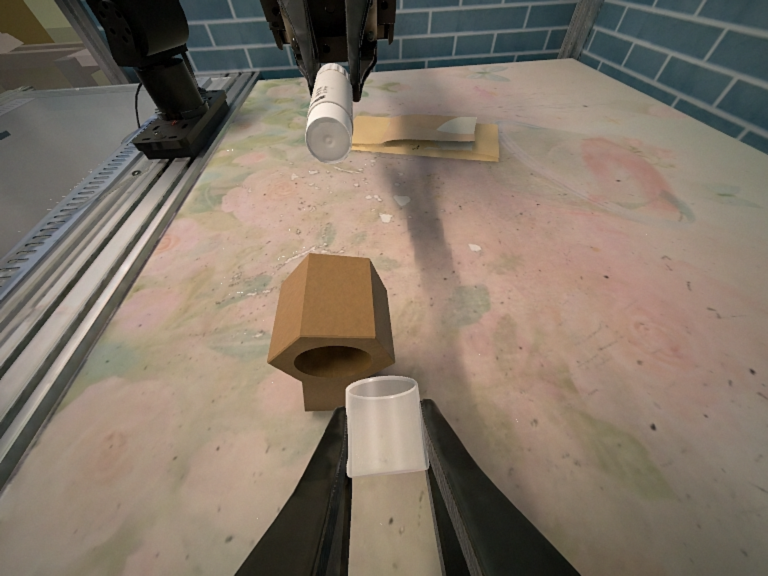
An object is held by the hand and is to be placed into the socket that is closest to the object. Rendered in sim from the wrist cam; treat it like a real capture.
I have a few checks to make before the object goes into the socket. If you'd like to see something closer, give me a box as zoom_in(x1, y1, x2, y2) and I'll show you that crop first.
zoom_in(230, 240, 530, 540)
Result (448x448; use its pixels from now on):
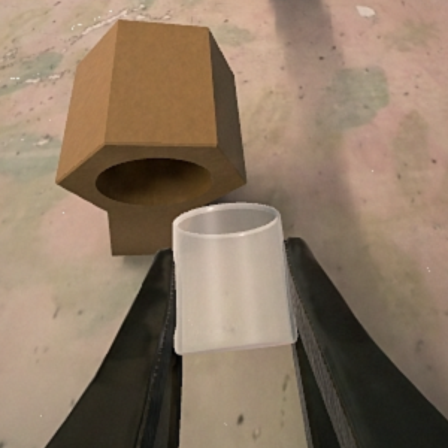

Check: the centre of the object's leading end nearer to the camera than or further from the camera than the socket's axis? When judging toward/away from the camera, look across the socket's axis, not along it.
Nearer

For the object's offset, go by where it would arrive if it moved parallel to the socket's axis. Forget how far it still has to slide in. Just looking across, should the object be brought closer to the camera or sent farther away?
farther away

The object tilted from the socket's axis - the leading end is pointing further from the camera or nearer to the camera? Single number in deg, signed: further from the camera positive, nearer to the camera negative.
-2

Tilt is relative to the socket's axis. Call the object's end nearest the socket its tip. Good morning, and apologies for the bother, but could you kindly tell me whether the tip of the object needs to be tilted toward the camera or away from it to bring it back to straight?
Away

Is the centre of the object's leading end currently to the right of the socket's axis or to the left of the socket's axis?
Right

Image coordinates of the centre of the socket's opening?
(155, 184)

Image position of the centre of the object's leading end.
(226, 220)

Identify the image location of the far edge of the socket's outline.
(159, 205)

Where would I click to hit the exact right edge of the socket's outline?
(213, 181)

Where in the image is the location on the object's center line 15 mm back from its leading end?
(232, 291)

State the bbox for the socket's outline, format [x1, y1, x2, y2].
[95, 157, 213, 205]

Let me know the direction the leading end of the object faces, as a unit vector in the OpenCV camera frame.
[-0.08, -0.81, 0.59]

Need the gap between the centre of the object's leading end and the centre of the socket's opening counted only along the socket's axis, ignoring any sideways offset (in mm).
13.2

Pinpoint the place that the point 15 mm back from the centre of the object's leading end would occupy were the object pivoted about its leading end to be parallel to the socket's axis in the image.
(232, 290)

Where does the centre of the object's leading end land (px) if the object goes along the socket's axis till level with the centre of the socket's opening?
(222, 168)
